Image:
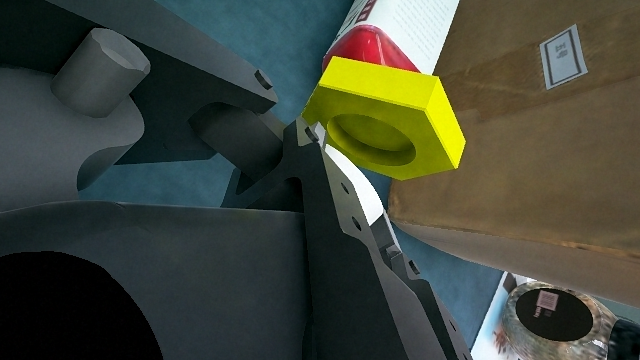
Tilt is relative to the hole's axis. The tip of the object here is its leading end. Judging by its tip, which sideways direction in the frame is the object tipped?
Right
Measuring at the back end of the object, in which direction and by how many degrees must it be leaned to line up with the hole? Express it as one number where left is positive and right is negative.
-23°
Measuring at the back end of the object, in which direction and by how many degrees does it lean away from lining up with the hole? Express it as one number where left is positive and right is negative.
+23°
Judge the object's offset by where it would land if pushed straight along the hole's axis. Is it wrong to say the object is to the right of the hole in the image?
Yes
